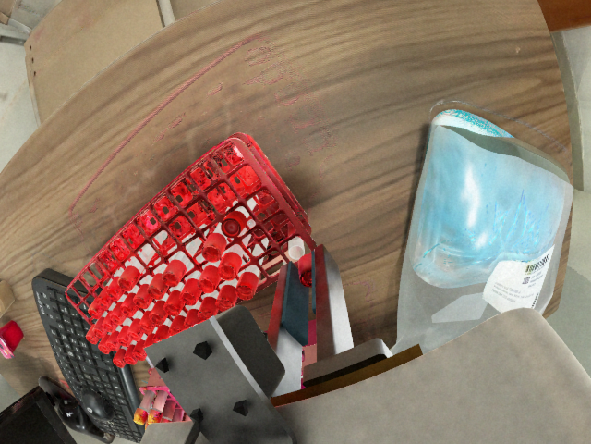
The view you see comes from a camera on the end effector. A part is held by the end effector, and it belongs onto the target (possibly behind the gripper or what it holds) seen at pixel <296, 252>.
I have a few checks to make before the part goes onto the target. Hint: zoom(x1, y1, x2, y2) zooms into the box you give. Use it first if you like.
zoom(250, 230, 350, 330)
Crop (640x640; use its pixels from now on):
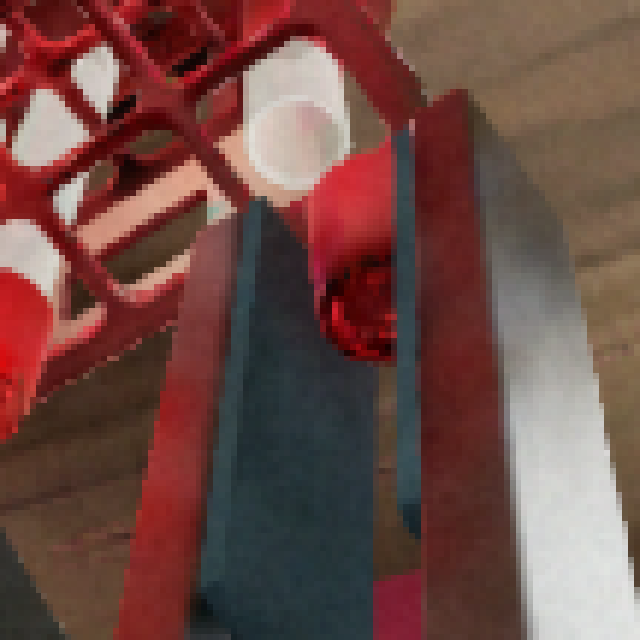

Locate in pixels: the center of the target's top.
(297, 142)

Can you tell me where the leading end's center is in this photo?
(379, 205)

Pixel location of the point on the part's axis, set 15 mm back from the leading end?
(390, 306)

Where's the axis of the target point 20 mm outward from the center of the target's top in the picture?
(306, 231)

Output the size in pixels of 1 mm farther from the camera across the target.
8.5

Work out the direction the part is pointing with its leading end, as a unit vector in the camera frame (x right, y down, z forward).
[-0.03, -0.51, 0.86]

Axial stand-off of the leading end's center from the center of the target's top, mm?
13.1 mm

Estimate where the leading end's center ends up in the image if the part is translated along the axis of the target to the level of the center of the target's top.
(369, 148)

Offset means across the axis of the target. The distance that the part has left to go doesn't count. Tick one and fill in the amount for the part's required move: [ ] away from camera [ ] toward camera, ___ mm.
Toward camera, 1.9 mm

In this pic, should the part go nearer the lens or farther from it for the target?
Nearer

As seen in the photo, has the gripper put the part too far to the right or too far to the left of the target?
It has put it too far to the right.

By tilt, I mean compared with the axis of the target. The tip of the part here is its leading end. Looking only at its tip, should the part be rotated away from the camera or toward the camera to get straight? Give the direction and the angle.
Away from the camera, 11°
